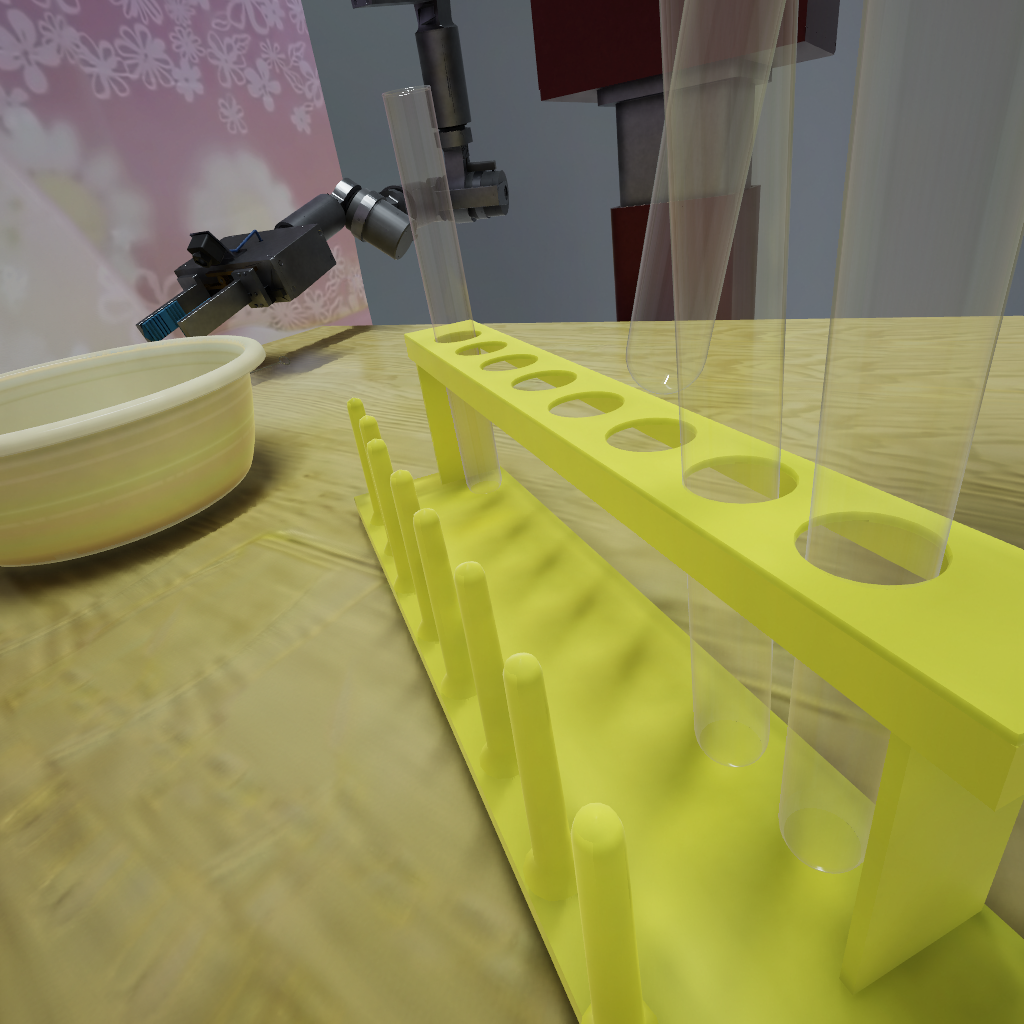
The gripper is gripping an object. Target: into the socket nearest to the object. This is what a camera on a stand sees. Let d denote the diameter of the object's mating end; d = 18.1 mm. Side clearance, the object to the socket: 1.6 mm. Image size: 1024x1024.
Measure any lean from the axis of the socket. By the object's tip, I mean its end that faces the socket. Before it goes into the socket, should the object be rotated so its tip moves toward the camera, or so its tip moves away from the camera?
It should be rotated so its tip moves away from the camera.
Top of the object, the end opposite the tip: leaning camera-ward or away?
Away
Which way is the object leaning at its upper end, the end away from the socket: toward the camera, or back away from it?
Back away from it
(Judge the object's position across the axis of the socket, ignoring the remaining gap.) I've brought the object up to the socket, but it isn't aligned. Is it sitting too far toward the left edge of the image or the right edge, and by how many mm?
The right edge, 2.1 mm
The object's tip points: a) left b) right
a
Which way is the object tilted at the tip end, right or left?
Left
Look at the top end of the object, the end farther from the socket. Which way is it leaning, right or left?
Right
